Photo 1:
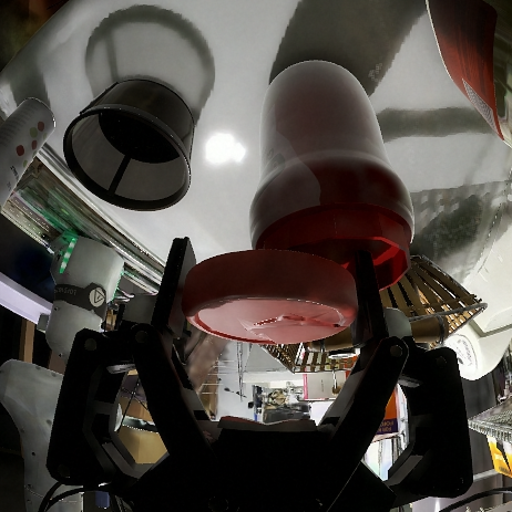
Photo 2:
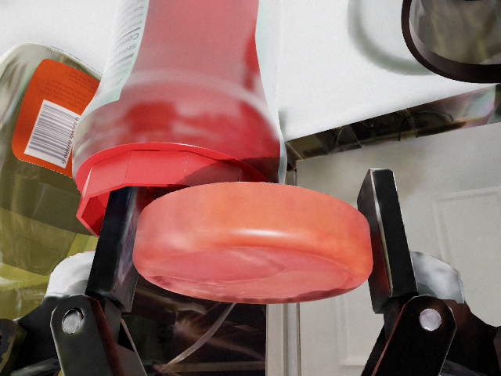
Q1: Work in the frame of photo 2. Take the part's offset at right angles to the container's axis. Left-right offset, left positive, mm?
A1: -23.7 mm
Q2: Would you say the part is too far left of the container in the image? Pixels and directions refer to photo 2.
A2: No
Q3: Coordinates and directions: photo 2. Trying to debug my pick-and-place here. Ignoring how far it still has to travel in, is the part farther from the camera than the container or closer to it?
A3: Closer
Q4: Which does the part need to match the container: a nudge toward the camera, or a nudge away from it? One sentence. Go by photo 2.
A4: It needs a nudge away from the camera.
